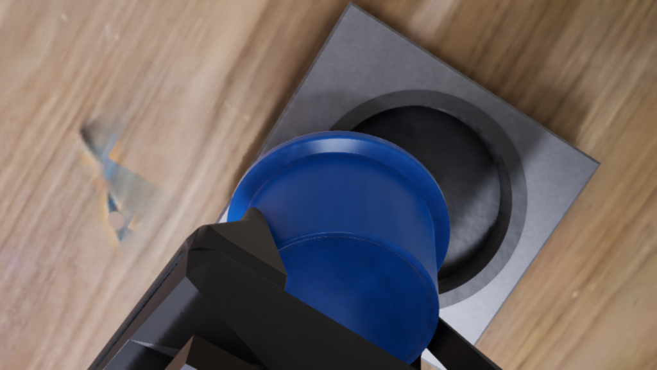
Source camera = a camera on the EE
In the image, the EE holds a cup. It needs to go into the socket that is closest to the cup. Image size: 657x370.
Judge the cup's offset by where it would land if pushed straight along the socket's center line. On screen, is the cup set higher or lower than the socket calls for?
lower

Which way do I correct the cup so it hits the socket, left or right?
right

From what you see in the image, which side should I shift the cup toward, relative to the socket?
The right

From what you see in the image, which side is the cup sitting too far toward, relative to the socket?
The left

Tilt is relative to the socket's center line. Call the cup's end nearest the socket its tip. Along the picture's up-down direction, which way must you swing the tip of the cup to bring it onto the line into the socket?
Downward

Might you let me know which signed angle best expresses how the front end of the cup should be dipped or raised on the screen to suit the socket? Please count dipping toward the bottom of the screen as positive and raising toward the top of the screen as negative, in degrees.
+22°

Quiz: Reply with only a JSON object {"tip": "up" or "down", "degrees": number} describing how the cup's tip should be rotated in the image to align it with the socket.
{"tip": "down", "degrees": 22}
